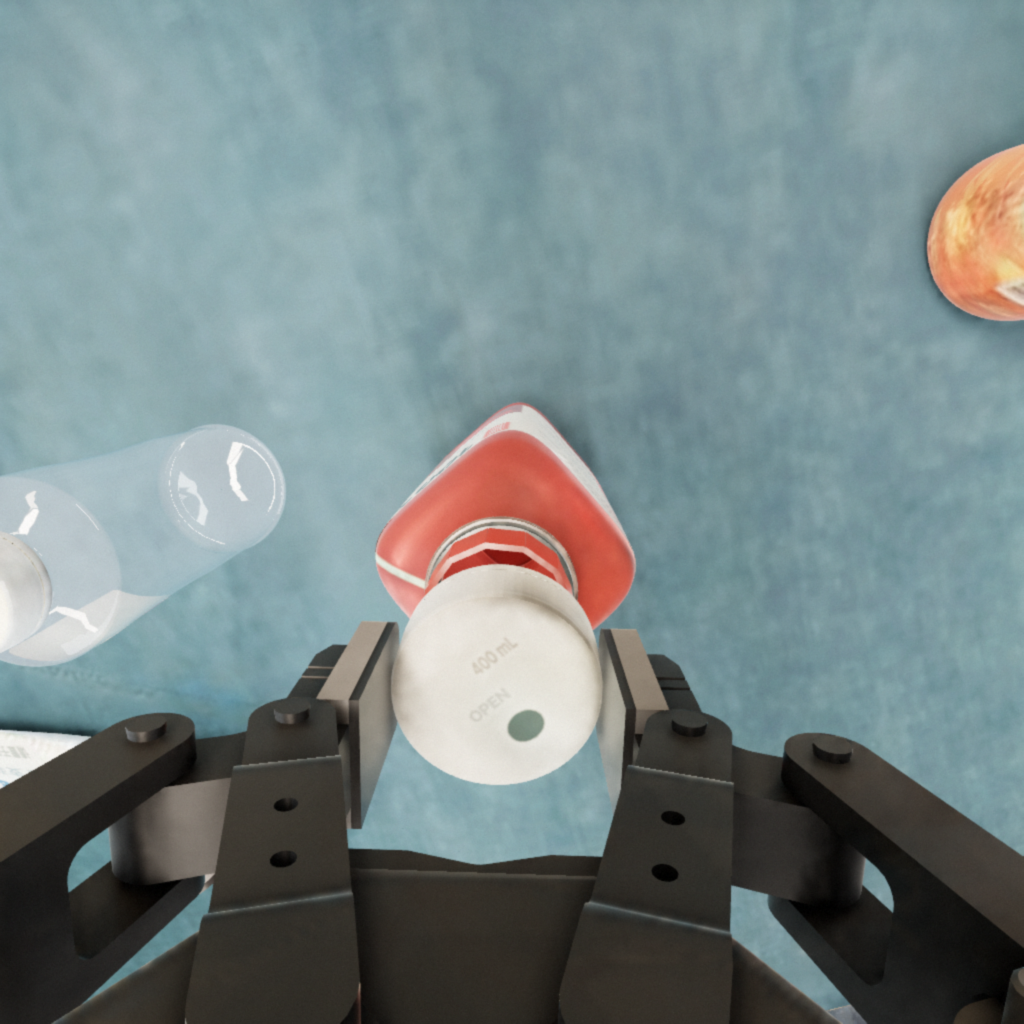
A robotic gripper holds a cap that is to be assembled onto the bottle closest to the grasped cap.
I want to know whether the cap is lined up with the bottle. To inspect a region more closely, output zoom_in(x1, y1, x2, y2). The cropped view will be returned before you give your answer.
zoom_in(310, 500, 640, 830)
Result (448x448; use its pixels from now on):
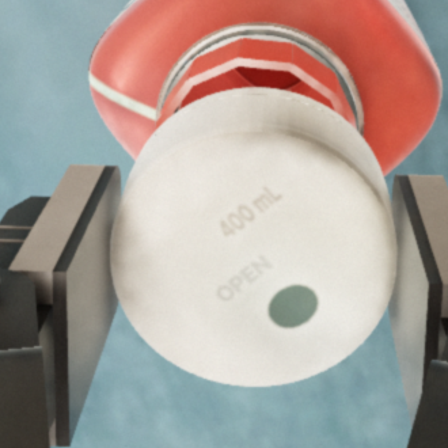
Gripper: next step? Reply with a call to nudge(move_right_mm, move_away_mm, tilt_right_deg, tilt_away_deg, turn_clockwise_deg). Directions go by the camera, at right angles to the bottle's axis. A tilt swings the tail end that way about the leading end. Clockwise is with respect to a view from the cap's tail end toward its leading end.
nudge(-1.4, -3.0, -1, -3, 0)
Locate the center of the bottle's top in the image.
(254, 157)
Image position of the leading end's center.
(257, 209)
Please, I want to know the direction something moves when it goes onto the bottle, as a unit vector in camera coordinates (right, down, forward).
[0.02, -0.21, 0.98]
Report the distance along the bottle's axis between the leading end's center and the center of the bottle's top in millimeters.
14.8 mm
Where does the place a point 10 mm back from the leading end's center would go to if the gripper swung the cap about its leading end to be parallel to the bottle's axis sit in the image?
(254, 236)
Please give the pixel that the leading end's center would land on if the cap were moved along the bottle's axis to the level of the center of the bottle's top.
(260, 175)
